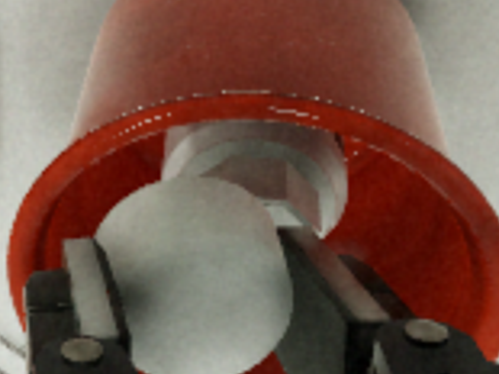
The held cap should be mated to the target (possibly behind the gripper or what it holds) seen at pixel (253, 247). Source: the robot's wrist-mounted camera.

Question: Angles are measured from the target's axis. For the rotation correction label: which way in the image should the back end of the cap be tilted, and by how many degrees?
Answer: Left, 15°
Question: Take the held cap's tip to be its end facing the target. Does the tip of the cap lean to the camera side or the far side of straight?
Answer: It leans to the far side, by 6°.
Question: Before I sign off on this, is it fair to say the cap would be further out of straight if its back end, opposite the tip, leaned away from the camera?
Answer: No
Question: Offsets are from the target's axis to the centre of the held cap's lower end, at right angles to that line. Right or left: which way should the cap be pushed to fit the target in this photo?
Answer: It should be pushed to the right.
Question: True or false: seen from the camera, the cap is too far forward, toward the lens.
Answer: True
